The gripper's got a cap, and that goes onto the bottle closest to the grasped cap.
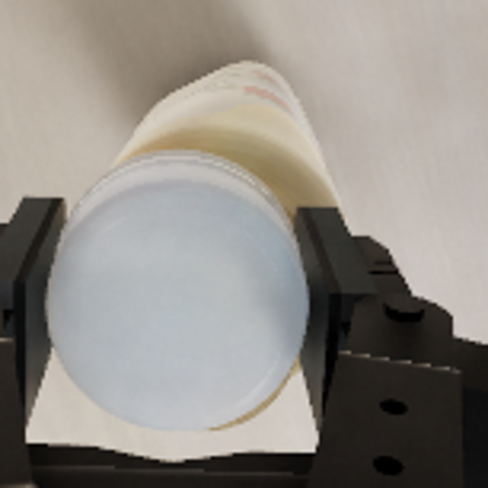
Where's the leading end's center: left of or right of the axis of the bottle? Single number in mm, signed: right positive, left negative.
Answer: -6.5
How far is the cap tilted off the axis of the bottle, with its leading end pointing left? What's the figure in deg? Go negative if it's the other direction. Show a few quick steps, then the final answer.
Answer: Leading end at [178, 266]
20 mm back along its center line: [177, 313]
If it were straight, that would be at [165, 310]
The difference has a component of 12.3 px right
At about 6.74 px/mm, that's 12.3 / 6.74 = 1.8 mm
Its back end leans asin(1.8 / 20) = 5° that way, so its leading end points left
=> 5
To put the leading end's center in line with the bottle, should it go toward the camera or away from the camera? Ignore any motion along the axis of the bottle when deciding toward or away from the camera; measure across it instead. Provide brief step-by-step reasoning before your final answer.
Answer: Leading end at [178, 266], bottle at [199, 340]
Gap along the axis ≈ 8.1 mm
Pushed straight on, it lands at [182, 252]
Its miss has a component of 81.5 px toward the camera
Scale that way ≈ 5.31 px/mm
Offset = 81.5 / 5.31 = 15.3 mm
=> away
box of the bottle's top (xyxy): [103, 245, 297, 432]
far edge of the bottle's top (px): [178, 429]
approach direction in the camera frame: [0.09, -0.13, 0.99]
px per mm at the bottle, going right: 5.5
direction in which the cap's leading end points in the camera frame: [0.00, -0.15, 0.99]
